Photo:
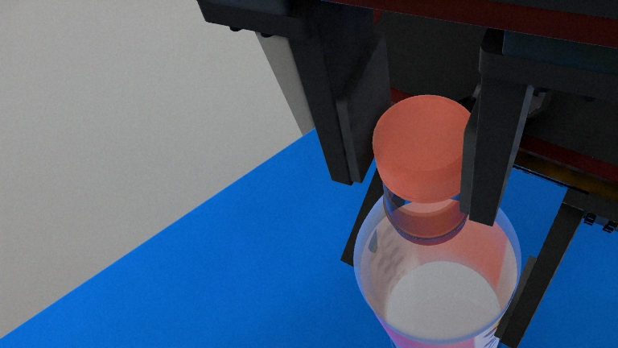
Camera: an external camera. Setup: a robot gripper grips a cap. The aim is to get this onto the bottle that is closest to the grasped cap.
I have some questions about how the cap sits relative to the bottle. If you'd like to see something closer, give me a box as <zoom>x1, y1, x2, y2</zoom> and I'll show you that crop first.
<zoom>350, 100, 510, 260</zoom>
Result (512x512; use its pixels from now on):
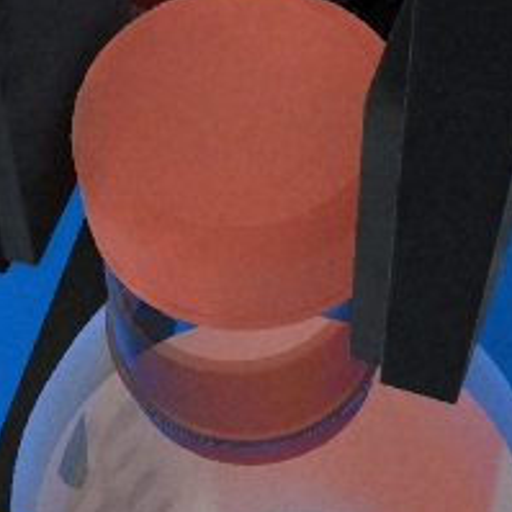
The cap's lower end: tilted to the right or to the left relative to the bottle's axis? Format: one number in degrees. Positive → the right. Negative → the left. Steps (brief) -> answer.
Lower end at [244, 196]
10 mm back along its center line: [240, 138]
If it were straight, that would be at [237, 142]
The difference has a component of 4.2 px to the right
At about 11.34 px/mm, that's 4.2 / 11.34 = 0.4 mm
Its back end leans asin(0.4 / 10) = 2° that way, so its lower end points to the left
Final answer: -2
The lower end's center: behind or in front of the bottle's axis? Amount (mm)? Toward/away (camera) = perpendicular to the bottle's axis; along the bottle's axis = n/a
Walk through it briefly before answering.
Lower end at [244, 196], bottle at [235, 253]
Gap along the axis ≈ 4.9 mm
Pushed straight on, it lands at [247, 220]
Its miss has a component of 31.6 px away from the viewer
Scale that way ≈ 9.16 px/mm
Offset = 31.6 / 9.16 = 3.4 mm
Final answer: behind, 3.4 mm
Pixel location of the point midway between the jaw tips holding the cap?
[235, 199]
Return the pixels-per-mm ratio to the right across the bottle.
10.6
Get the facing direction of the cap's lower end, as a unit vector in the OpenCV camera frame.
[0.20, 0.50, 0.84]
